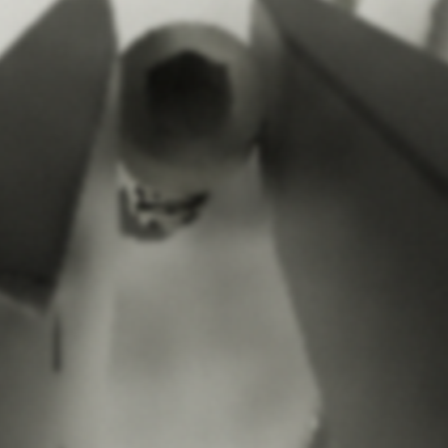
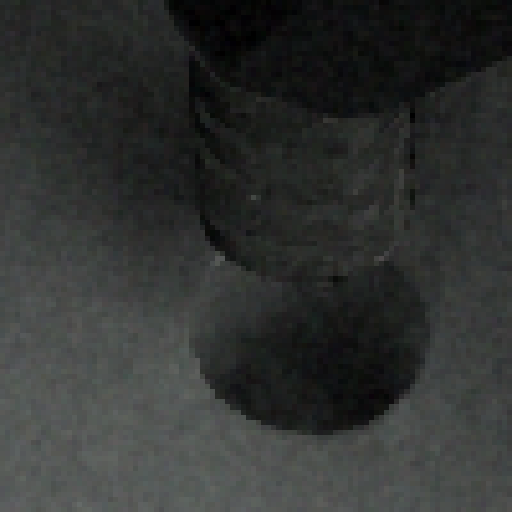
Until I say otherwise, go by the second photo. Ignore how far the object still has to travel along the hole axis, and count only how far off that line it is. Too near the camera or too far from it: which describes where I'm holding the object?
Too far from it.

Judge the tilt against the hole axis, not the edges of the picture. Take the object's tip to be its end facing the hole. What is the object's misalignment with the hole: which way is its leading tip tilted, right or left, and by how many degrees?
Right, 4 degrees

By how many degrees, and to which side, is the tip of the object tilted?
4° to the right

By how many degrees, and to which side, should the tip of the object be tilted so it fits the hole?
4° to the left
